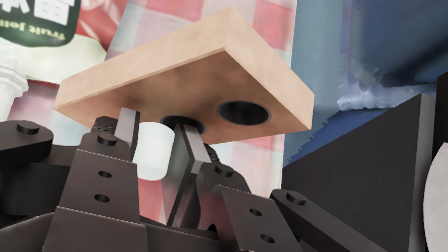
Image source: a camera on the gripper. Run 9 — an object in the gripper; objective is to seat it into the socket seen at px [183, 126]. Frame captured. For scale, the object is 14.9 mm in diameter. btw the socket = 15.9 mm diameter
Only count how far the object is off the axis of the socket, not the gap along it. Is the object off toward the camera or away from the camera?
toward the camera
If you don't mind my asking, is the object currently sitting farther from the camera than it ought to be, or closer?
closer
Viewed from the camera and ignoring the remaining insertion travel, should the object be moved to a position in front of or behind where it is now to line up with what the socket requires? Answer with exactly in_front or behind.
behind
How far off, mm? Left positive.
10 mm
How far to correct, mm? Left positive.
-10 mm
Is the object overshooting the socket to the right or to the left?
left
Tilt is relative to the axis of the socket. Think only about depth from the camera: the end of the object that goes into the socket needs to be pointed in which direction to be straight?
Toward the camera
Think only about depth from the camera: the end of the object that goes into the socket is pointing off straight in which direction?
Away from the camera
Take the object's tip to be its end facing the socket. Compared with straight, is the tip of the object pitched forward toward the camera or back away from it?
The tip is pitched back away from the camera.
